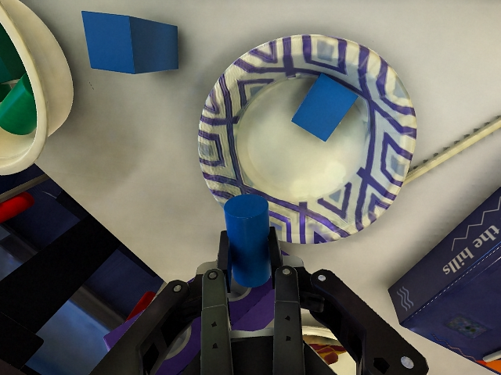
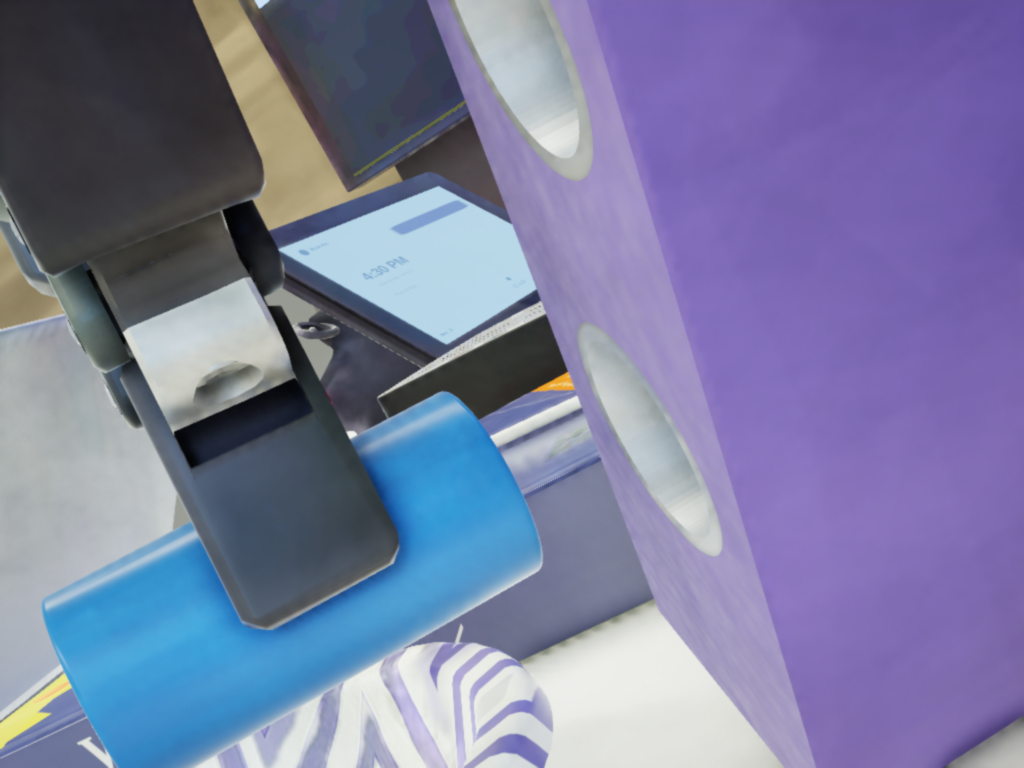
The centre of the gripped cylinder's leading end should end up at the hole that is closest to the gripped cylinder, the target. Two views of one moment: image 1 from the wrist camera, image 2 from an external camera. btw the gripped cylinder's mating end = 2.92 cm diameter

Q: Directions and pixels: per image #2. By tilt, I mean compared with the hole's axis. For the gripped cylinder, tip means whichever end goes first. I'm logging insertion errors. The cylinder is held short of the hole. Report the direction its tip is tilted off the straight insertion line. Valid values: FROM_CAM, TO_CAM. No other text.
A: FROM_CAM

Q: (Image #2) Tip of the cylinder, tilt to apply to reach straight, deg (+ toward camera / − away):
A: 7°

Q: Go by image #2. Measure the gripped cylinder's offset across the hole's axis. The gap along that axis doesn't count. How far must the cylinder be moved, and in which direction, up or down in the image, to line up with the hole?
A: 5.7 mm down

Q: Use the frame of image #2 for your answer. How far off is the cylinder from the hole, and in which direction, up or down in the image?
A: 5.7 mm up

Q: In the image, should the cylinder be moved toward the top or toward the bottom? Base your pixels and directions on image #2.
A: Bottom

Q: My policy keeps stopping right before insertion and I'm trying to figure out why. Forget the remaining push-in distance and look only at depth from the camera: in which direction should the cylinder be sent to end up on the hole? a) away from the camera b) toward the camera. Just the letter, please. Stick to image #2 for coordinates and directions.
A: b
